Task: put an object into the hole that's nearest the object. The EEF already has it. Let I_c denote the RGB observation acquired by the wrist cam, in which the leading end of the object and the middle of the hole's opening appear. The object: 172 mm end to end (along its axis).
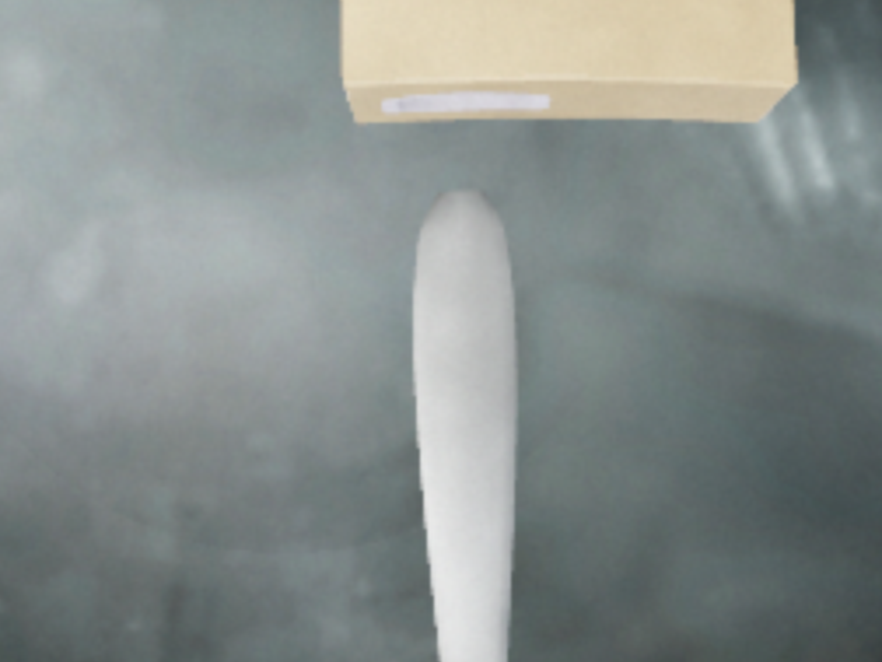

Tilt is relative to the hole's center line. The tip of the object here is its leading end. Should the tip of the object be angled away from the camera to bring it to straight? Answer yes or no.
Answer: yes
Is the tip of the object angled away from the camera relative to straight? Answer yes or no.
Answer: no
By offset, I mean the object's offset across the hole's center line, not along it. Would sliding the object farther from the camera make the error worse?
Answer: No
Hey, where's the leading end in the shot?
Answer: [461, 191]
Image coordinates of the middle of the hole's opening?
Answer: [465, 101]
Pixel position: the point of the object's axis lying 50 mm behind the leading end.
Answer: [471, 642]
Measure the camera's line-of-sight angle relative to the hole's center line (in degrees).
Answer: 75°
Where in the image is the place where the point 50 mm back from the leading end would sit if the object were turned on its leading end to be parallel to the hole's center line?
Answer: [474, 649]
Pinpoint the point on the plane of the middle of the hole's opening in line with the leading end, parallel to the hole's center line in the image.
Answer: [458, 91]
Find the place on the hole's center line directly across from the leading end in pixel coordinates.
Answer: [468, 198]
